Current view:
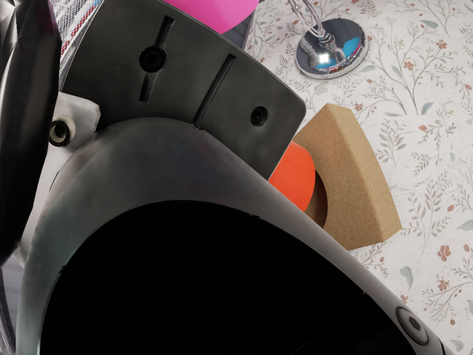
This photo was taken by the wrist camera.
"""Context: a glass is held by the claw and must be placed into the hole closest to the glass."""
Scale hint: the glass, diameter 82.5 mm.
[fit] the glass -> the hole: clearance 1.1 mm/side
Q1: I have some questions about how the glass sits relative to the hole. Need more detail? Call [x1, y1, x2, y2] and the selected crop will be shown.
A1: [190, 60, 410, 280]
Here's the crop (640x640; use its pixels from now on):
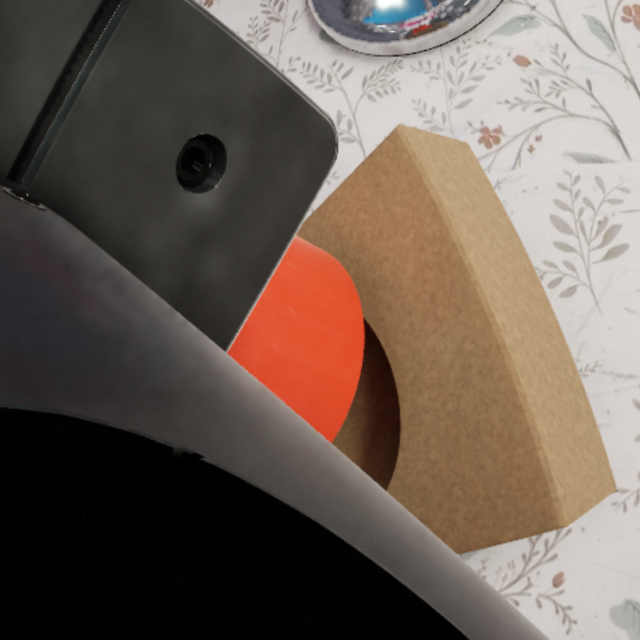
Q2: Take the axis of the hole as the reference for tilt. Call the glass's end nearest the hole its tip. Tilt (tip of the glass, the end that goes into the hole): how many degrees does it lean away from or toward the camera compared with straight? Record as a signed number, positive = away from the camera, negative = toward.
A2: 8°
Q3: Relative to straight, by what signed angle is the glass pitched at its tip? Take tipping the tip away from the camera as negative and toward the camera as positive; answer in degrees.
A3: -8°
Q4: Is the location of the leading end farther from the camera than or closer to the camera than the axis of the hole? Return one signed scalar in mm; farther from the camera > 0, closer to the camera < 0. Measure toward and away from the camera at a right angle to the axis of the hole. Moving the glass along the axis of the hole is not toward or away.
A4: -11
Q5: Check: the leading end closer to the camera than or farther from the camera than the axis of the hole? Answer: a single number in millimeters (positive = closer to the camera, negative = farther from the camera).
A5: 11
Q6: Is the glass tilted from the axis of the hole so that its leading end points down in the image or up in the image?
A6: Down
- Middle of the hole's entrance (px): (307, 411)
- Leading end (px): (257, 370)
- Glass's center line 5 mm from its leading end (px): (246, 365)
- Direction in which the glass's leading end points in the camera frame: [0.83, 0.31, 0.46]
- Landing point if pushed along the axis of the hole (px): (322, 362)
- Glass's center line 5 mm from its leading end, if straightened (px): (244, 371)
